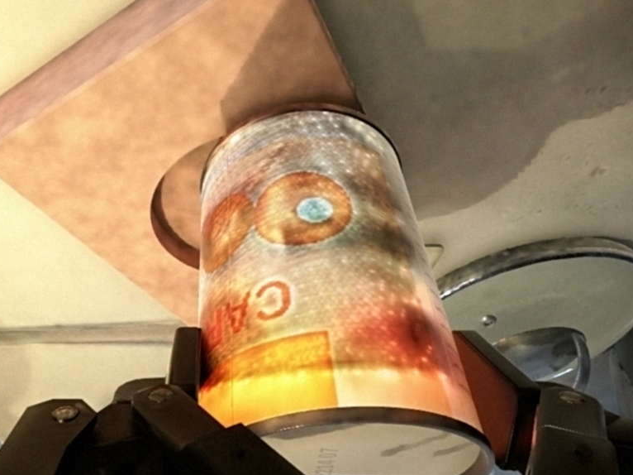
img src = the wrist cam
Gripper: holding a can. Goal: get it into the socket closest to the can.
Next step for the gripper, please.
Tilt the can's tail end 5 deg right, pivoting on its leading end. Shift the can 21 mm left and 12 mm away from the camera. Then slide it straight in.
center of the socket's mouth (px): (249, 213)
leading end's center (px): (298, 188)
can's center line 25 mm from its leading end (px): (305, 237)
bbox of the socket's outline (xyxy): [150, 131, 347, 275]
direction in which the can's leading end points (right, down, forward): [-0.01, -0.78, 0.62]
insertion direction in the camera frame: [-0.10, -0.78, 0.62]
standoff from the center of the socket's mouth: 5 mm
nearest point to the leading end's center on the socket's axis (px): (251, 221)
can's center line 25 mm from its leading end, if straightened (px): (311, 237)
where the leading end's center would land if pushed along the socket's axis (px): (296, 180)
